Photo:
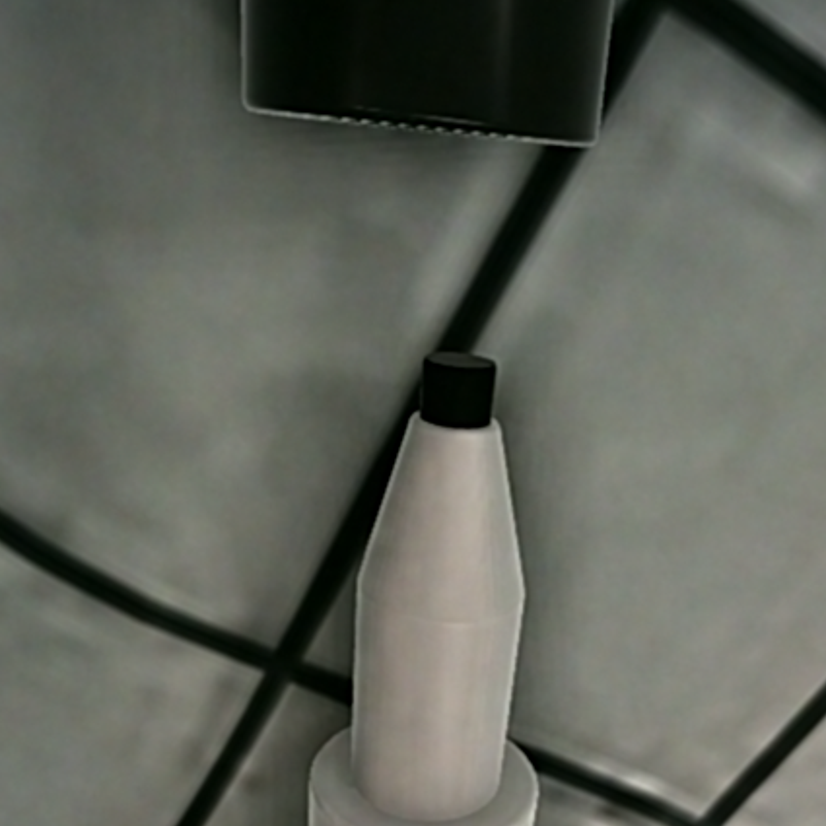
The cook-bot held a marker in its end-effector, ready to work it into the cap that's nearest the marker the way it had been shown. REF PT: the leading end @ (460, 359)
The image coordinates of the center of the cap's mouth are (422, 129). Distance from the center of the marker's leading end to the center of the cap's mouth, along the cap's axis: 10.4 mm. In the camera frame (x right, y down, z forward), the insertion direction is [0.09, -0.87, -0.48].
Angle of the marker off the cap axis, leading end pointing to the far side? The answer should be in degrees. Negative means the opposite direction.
1
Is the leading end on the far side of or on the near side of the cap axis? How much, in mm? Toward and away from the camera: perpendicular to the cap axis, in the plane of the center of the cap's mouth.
Can't tell exactly from this view: somewhere between 9.0 mm to the near side and 4.0 mm to the far side. A closer look or another angle would help.
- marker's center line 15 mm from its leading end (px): (439, 611)
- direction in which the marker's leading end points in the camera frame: [0.09, -0.88, -0.47]
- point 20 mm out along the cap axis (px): (400, 536)
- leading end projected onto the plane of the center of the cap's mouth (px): (478, 135)
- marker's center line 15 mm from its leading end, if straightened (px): (440, 610)
